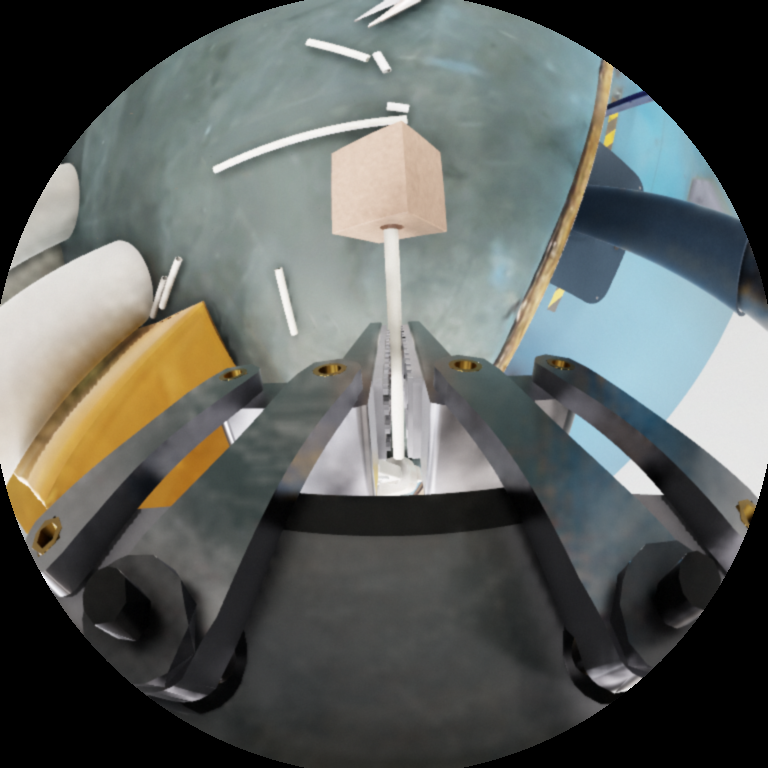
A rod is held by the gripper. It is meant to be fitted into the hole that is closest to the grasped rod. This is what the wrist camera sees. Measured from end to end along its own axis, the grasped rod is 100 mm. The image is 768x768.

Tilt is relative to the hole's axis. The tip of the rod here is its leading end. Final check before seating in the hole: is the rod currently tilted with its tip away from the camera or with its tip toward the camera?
It is tilted with its tip 7.0° toward the camera.
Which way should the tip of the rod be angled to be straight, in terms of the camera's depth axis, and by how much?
Away from the camera, 7.0°
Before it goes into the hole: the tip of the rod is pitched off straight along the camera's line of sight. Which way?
Toward the lens
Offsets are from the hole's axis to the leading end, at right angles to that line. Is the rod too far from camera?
No
